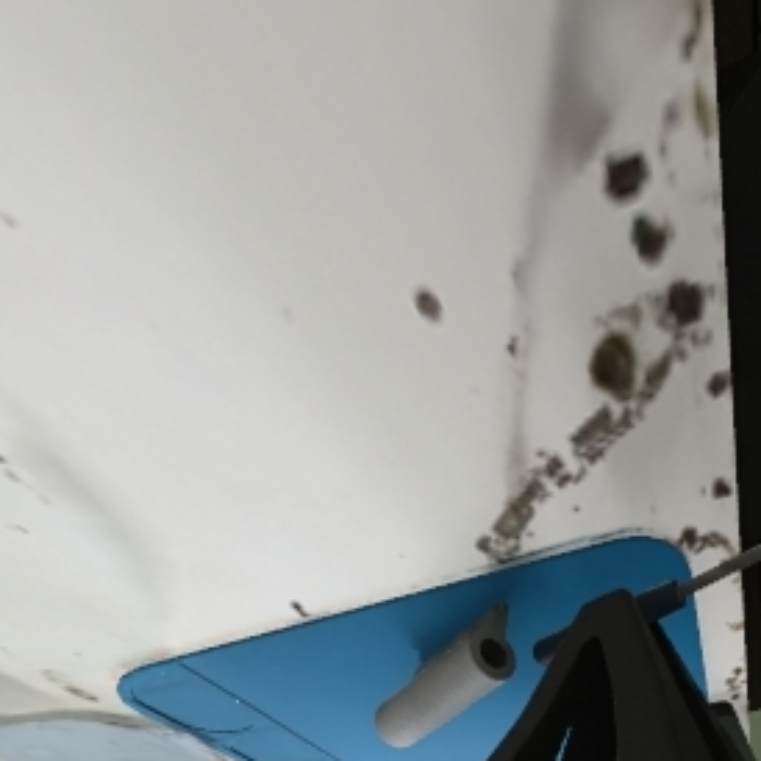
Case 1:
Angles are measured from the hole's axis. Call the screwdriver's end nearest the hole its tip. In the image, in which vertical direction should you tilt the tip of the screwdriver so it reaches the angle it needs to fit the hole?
Down
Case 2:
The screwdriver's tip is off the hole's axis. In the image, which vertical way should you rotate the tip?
Down
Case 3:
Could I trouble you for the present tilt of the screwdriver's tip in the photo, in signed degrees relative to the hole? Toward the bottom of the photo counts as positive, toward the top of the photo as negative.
-8°
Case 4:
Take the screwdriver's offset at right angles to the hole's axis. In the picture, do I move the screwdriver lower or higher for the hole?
Move it higher in the picture.
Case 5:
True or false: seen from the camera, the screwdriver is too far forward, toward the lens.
False
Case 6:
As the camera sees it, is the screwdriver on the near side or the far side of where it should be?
the far side
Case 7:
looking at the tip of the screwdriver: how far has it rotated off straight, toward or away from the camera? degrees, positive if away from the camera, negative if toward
+5°
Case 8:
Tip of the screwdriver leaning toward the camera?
No
